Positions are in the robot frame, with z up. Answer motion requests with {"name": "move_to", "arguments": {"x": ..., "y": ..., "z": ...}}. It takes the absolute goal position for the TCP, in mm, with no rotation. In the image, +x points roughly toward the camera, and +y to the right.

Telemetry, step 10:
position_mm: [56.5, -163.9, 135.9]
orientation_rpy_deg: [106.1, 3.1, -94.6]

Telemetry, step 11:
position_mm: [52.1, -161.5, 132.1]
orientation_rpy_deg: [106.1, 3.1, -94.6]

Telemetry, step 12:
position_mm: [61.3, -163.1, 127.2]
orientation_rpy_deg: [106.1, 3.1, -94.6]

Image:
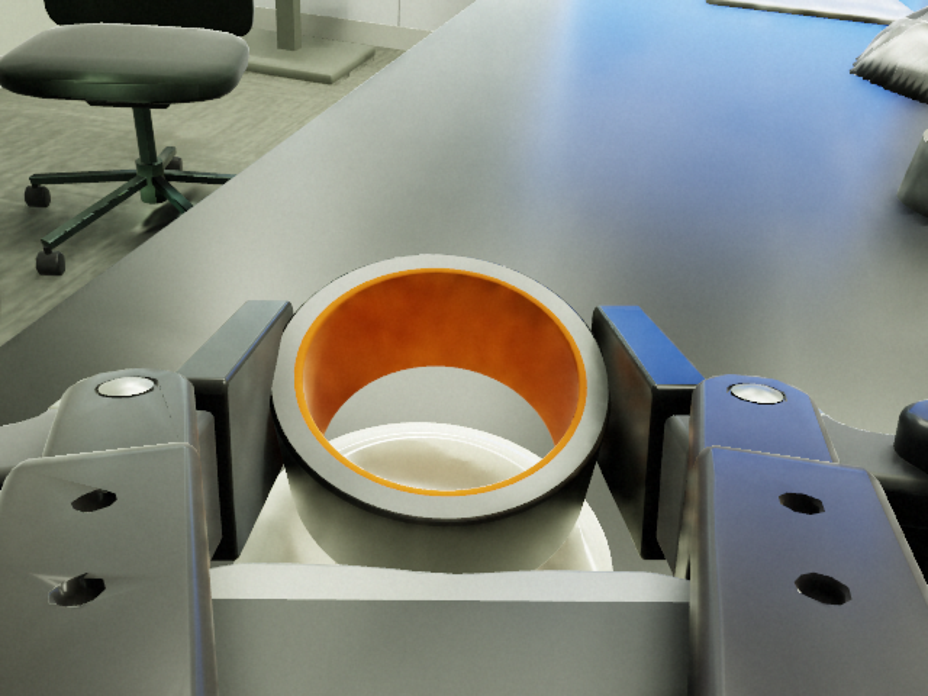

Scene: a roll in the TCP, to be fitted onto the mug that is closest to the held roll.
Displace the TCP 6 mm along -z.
{"name": "move_to", "arguments": {"x": 61.3, "y": -163.1, "z": 121.2}}
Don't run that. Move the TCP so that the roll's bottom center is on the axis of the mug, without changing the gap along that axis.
{"name": "move_to", "arguments": {"x": 68.3, "y": -164.7, "z": 127.2}}
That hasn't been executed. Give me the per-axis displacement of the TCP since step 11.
[9.2, -1.6, -4.9]
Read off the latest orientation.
[106.1, 3.1, -94.6]
